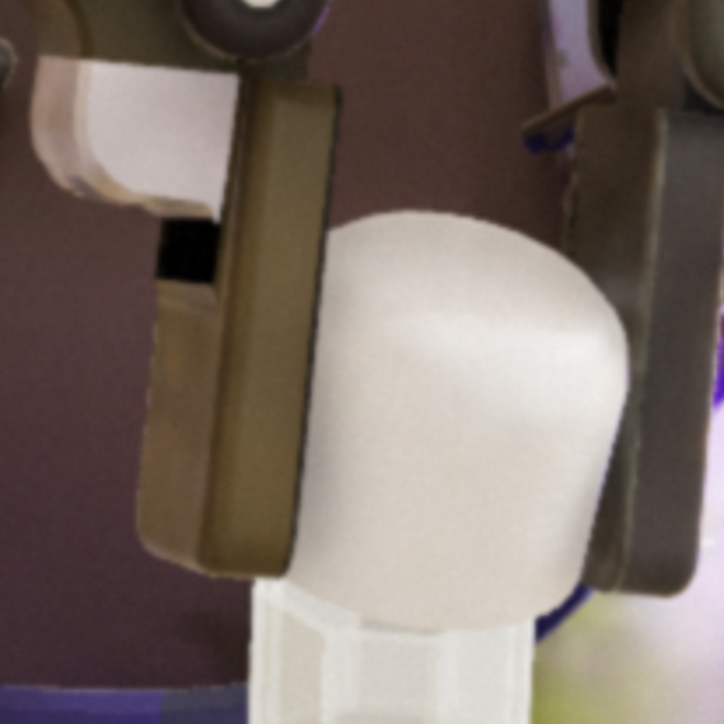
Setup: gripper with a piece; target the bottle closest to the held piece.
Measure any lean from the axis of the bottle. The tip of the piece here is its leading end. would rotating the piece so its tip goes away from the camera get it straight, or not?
no
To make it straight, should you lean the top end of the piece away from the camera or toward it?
away
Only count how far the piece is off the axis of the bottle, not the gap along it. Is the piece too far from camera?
No
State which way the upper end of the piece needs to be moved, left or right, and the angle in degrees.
Left, 11 degrees
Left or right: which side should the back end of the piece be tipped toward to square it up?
Left
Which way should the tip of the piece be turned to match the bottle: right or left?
Right
